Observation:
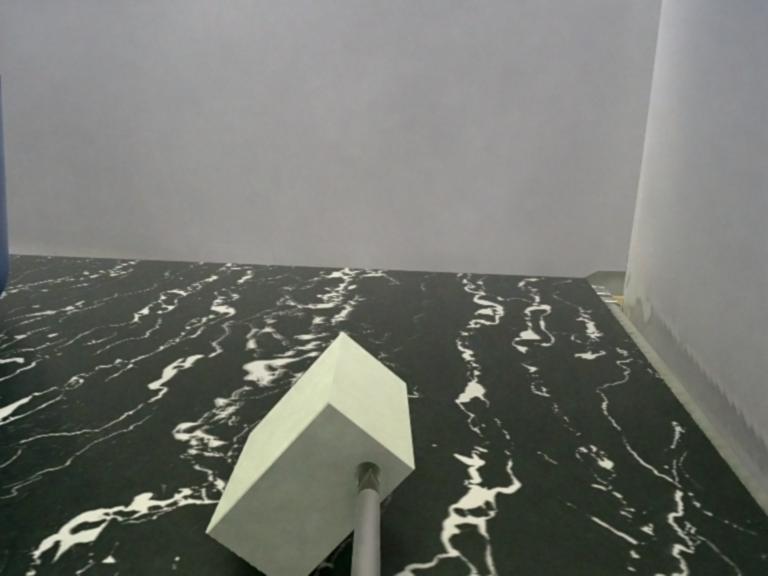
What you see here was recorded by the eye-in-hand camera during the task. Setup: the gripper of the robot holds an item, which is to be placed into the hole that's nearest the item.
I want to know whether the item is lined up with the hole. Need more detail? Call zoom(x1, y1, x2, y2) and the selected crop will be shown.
zoom(310, 420, 420, 530)
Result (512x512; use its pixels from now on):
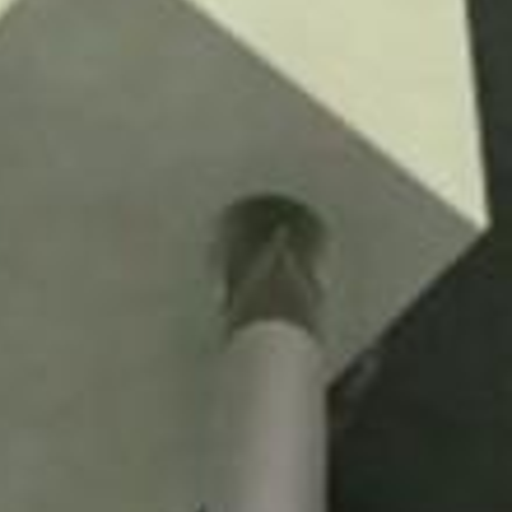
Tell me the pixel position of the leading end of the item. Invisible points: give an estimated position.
(276, 238)
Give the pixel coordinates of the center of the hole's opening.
(267, 254)
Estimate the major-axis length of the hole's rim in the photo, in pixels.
135 px
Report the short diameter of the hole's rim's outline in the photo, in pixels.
118 px
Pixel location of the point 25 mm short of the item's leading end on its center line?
(268, 458)
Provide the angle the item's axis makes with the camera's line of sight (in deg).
26°
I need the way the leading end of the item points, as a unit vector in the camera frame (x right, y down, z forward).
[-0.01, -0.13, 0.99]
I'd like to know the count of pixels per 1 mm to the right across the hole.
16.0
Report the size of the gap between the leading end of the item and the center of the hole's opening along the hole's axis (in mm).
1.8 mm
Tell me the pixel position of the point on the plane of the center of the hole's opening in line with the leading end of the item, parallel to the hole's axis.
(276, 221)
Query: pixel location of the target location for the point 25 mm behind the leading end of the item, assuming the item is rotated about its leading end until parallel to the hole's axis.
(266, 510)
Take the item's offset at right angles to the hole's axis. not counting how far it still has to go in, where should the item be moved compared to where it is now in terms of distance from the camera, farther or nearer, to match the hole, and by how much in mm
farther, 2.3 mm
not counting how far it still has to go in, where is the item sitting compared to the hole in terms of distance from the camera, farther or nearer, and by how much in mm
nearer, 2.3 mm
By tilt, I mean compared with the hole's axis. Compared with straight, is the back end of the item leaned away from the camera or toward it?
Toward the camera
